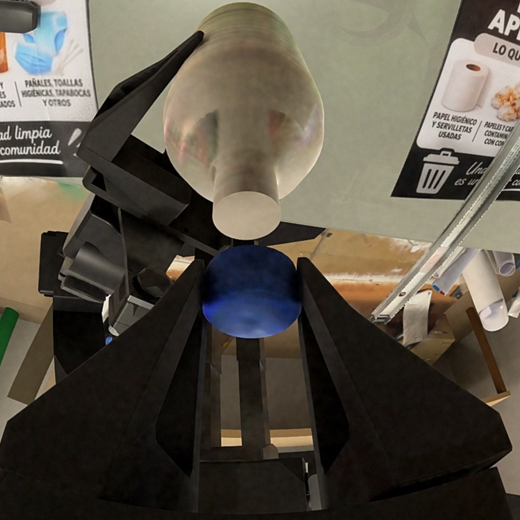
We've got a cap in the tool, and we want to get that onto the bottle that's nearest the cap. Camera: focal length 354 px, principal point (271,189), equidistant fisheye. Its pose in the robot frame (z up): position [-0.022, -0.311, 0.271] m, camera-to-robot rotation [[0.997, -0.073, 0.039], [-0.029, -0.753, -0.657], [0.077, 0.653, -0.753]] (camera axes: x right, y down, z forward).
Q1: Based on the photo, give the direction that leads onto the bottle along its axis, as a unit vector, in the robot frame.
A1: [0.00, 0.00, -1.00]
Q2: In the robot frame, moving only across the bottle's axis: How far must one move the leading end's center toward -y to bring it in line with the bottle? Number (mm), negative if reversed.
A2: -3
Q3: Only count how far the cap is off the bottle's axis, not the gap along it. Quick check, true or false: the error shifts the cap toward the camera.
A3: False
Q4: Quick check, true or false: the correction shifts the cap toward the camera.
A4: True
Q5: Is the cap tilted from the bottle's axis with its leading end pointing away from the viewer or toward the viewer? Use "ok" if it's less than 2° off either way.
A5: Away
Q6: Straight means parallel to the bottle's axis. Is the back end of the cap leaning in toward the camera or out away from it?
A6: toward
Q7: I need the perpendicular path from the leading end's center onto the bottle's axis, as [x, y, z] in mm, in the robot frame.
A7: [-0.4, 3.0, 0.0]
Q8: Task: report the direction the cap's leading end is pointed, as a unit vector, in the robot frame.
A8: [0.02, -0.08, -1.00]
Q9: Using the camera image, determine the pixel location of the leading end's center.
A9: (251,276)
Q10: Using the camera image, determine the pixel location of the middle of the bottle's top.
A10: (246,217)
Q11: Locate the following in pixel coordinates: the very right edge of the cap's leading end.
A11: (296,274)
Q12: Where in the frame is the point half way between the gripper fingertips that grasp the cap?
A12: (251,273)
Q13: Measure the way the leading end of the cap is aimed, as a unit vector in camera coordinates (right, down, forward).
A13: [-0.05, -0.59, 0.81]
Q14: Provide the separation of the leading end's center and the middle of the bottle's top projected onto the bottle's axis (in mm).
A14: 23
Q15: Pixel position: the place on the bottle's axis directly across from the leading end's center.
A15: (249,270)
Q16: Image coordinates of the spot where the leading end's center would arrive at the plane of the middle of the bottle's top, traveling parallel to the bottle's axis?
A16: (248,223)
